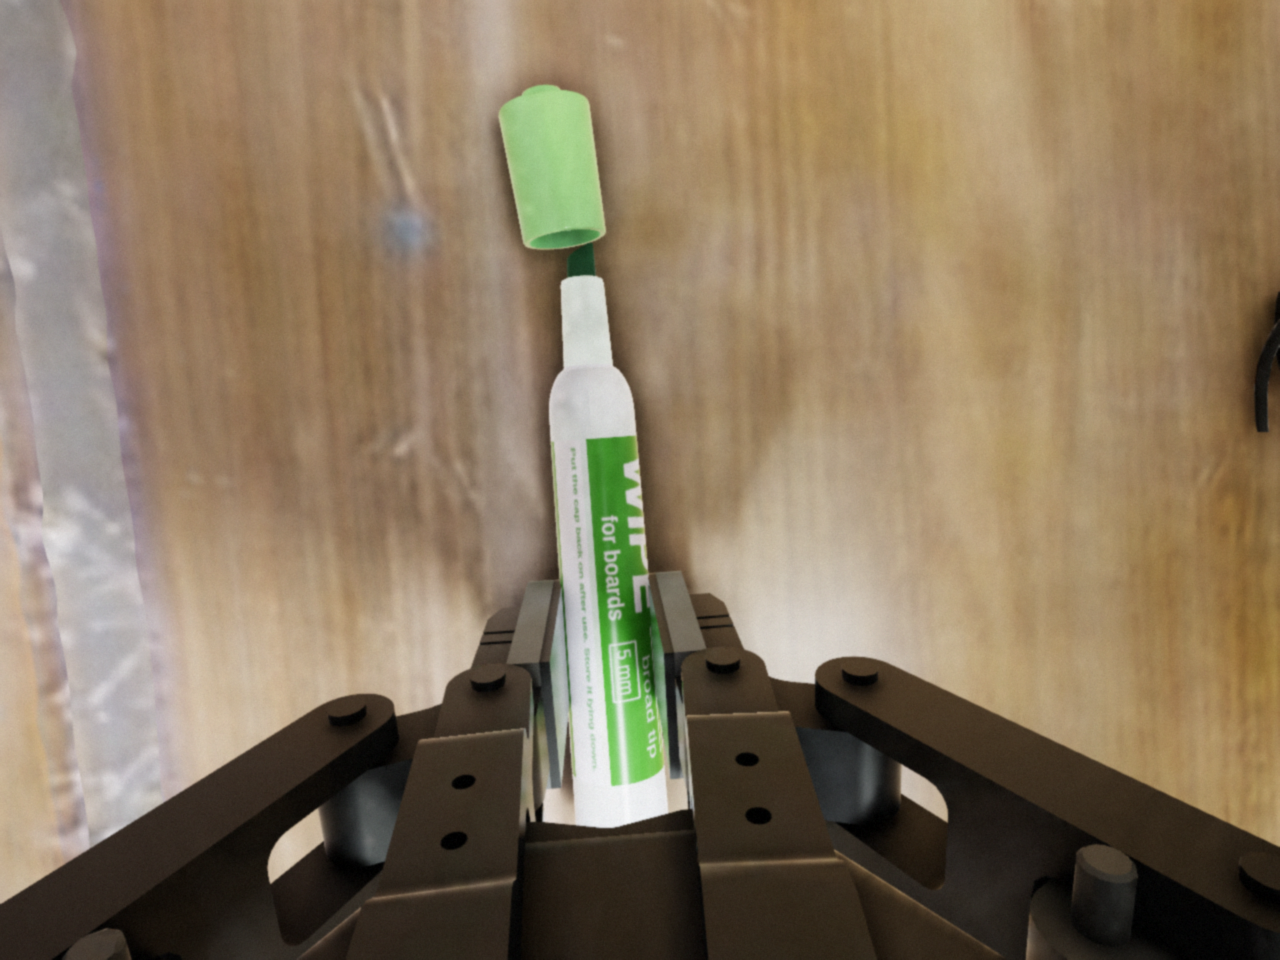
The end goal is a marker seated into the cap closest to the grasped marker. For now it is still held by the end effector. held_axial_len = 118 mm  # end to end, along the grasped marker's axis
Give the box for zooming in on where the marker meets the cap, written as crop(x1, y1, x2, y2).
crop(500, 200, 730, 430)
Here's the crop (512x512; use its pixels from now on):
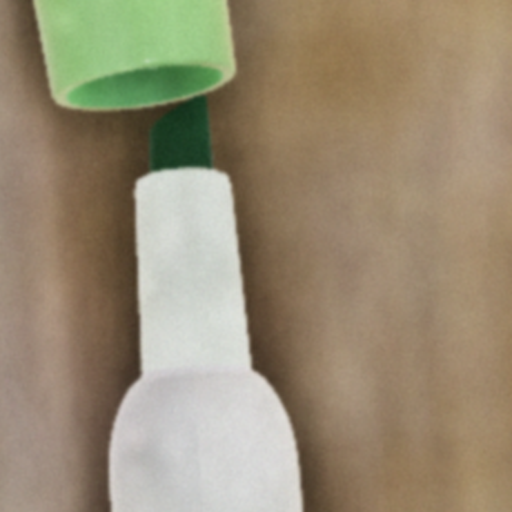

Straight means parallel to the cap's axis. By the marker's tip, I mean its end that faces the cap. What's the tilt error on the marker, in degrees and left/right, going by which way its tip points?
5.1° right

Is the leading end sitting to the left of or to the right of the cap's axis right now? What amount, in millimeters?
right, 3 mm

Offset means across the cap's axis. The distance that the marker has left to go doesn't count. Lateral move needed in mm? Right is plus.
-3 mm

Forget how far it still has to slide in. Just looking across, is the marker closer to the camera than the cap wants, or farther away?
closer

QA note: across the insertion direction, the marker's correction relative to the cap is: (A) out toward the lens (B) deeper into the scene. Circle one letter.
B

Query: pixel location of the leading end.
[187, 96]

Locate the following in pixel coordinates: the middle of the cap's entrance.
[144, 87]

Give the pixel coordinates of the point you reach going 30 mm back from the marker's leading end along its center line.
[213, 455]

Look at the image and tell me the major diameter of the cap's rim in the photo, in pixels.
159 px

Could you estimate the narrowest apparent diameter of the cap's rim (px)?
37 px

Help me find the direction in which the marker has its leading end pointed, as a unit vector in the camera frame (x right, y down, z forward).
[-0.07, -1.00, -0.06]

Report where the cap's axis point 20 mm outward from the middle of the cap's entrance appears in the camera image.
[183, 322]

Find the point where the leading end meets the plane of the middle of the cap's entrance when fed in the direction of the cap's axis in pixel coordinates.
[183, 76]

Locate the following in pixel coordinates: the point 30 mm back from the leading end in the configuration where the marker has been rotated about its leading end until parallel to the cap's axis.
[244, 451]
